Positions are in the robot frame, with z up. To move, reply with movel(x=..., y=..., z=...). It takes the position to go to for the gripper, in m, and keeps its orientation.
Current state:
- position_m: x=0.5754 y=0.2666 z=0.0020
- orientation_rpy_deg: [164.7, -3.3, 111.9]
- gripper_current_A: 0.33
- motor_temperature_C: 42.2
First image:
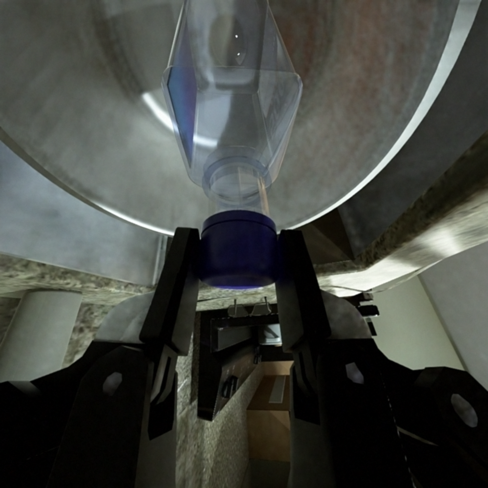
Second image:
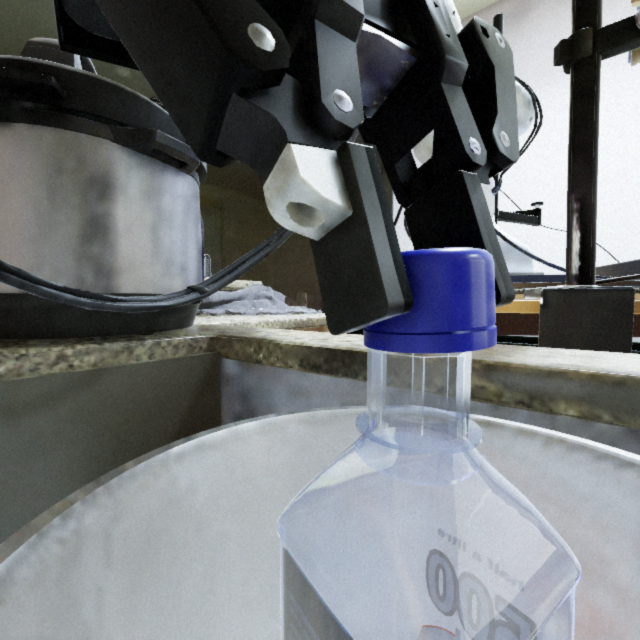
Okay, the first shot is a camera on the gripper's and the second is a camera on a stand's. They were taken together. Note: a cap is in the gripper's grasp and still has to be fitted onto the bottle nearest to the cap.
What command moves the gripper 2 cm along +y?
movel(x=0.5754, y=0.2866, z=0.0020)
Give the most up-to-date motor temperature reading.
42.2 C
